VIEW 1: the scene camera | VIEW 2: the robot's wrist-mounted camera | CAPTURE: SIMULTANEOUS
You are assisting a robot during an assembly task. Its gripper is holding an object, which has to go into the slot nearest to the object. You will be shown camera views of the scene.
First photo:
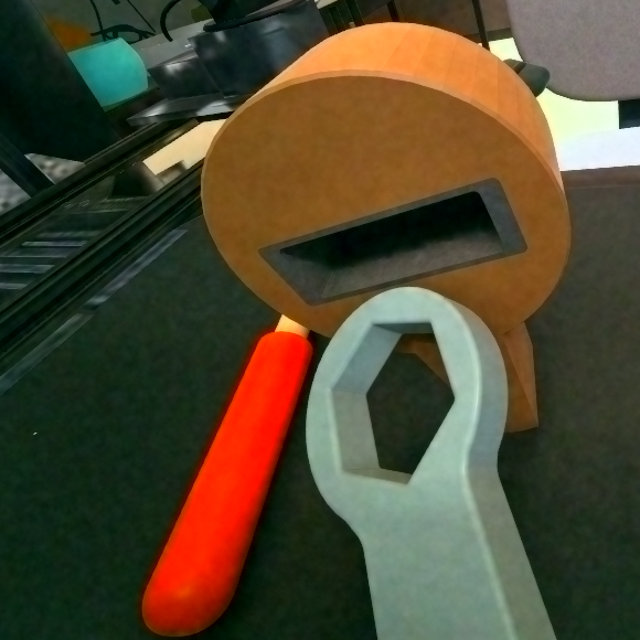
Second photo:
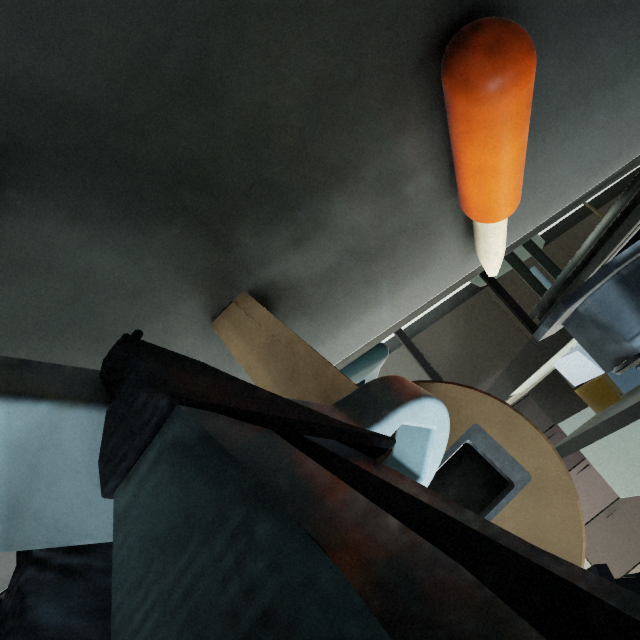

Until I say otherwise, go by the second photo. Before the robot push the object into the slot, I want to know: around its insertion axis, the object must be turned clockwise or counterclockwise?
Clockwise
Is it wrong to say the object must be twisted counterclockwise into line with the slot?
Yes
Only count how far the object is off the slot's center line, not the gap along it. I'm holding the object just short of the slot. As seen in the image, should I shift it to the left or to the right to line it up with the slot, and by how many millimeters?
To the right, 1.9 mm
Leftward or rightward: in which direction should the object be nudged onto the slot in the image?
Rightward
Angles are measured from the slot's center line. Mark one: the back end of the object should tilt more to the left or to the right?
right
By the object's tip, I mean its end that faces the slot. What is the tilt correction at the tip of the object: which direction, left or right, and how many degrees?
Left, 25.7°
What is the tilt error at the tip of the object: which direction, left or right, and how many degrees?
Right, 25.7°
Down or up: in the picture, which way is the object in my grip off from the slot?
up
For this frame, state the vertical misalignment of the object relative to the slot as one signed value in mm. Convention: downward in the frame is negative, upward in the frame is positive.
+14.0 mm
